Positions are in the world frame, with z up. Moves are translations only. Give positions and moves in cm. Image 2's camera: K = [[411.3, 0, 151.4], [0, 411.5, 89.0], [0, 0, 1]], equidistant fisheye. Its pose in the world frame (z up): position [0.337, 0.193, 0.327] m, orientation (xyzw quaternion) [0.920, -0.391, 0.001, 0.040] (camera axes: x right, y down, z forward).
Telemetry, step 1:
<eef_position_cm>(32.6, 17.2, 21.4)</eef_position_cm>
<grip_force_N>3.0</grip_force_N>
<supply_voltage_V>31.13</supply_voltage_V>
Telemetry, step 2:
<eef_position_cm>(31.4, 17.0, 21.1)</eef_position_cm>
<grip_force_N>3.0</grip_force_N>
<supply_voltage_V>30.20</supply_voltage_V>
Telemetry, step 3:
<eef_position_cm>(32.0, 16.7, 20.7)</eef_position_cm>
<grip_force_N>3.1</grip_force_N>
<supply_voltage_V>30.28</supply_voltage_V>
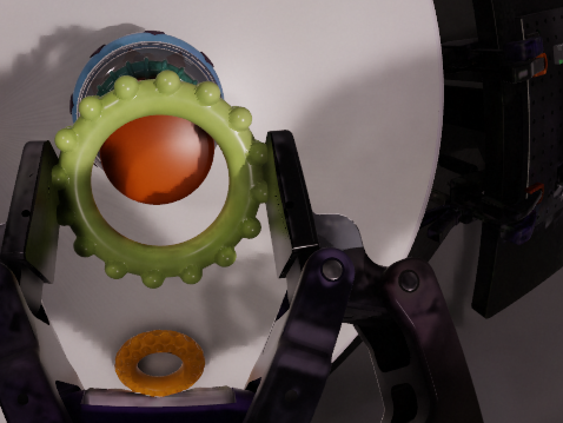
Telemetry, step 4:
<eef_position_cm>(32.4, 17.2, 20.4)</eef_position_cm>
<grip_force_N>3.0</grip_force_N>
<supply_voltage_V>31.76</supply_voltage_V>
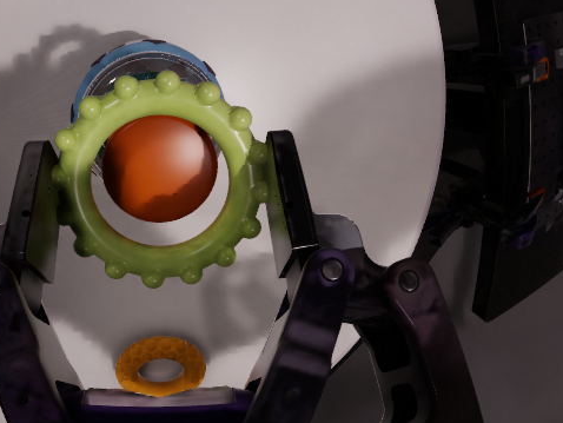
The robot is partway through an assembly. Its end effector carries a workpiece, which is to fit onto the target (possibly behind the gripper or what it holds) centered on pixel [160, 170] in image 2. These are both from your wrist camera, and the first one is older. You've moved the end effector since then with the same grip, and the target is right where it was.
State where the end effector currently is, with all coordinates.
(32.4, 17.2, 20.4)

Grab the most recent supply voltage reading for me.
31.76 V

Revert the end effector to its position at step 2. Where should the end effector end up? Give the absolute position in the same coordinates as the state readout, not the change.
(31.4, 17.0, 21.1)

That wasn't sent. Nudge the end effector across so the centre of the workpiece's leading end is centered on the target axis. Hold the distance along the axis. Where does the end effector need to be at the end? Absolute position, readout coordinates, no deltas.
(32.4, 17.2, 20.4)
